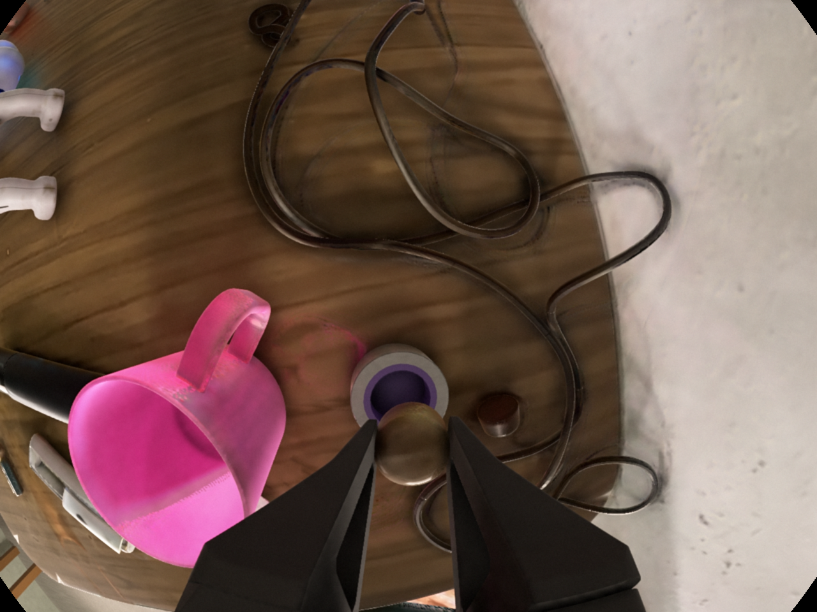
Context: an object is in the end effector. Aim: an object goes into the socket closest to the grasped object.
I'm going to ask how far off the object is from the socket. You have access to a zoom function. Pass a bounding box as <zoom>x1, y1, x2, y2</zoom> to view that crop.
<zoom>290, 350, 470, 530</zoom>
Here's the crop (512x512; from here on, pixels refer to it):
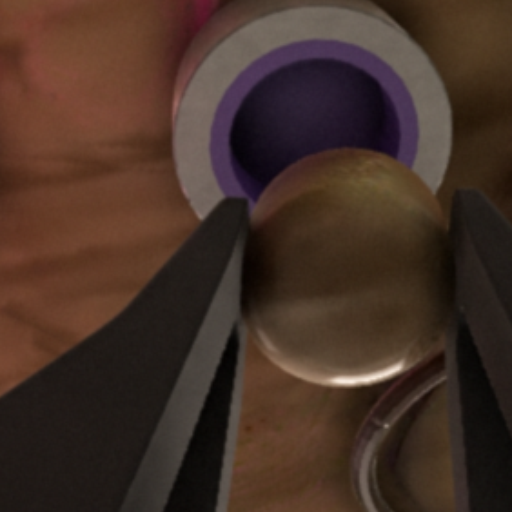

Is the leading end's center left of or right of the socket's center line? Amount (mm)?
left, 1 mm

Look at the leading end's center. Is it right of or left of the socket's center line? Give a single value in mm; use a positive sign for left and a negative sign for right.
1

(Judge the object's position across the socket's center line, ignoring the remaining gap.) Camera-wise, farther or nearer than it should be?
Nearer

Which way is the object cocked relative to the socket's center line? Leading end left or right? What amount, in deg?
right, 6°

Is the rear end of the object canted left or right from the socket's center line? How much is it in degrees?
left, 6°

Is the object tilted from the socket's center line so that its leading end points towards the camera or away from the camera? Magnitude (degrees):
away, 11°
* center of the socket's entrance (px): (315, 142)
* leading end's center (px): (346, 241)
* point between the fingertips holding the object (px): (347, 233)
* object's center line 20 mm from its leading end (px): (346, 293)
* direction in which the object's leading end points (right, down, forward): [0.01, 0.08, 1.00]
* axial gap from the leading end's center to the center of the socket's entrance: 48 mm
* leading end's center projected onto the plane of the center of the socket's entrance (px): (302, 129)
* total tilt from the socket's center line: 12°
